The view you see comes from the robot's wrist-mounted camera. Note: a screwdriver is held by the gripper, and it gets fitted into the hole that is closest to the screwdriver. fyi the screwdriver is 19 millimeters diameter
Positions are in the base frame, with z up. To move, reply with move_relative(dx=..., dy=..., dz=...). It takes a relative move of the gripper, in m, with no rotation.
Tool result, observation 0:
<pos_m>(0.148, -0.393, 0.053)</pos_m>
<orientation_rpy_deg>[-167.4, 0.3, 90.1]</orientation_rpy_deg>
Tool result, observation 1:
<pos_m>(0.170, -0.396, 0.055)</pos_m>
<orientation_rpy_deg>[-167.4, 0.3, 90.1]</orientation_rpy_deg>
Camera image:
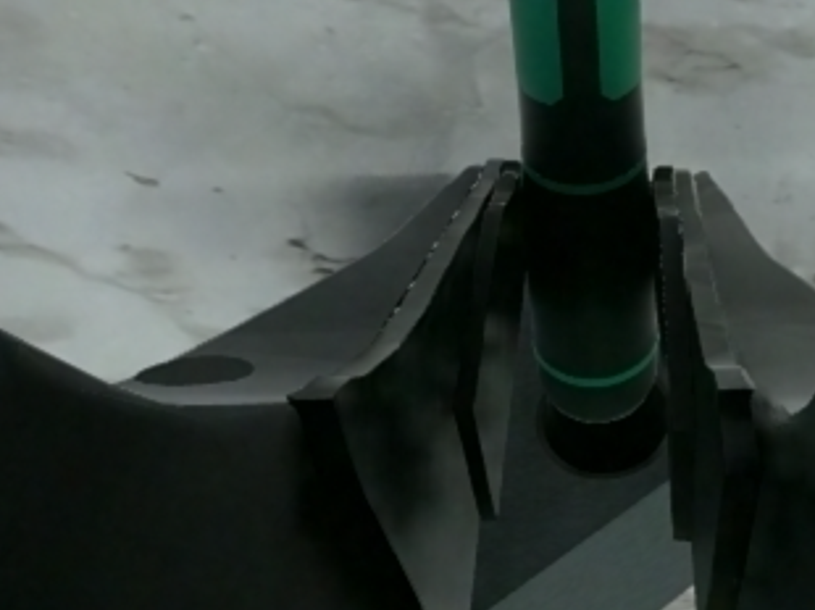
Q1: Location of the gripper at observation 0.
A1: (0.148, -0.393, 0.053)

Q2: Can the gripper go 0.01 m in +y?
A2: move_relative(dx=0.000, dy=0.010, dz=0.000)
